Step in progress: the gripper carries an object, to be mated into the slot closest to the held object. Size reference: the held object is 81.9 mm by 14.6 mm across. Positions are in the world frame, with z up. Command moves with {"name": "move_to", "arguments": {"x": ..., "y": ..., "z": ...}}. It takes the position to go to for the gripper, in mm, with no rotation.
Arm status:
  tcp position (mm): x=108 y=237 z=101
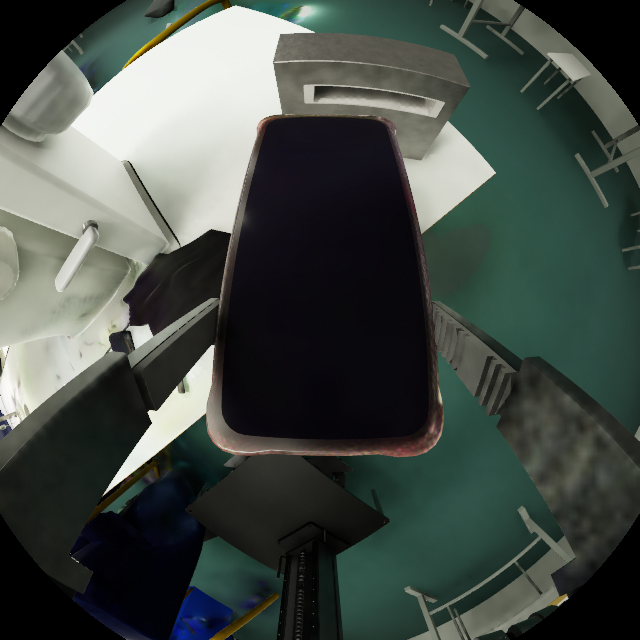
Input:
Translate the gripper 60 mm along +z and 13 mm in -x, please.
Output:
{"name": "move_to", "arguments": {"x": 95, "y": 237, "z": 161}}
